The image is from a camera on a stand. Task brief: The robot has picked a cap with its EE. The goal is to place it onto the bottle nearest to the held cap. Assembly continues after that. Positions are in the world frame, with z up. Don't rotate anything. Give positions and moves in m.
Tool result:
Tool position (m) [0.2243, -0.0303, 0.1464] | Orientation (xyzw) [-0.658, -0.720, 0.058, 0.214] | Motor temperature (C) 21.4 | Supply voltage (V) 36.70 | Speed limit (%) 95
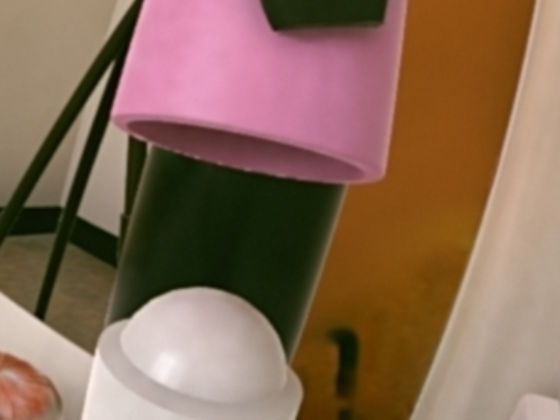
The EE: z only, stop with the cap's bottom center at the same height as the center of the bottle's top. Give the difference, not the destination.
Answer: [0.0000, 0.0000, -0.0205]
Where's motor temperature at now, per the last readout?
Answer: 21.4 C
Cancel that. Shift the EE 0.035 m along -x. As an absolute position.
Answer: [0.1893, -0.0303, 0.1464]
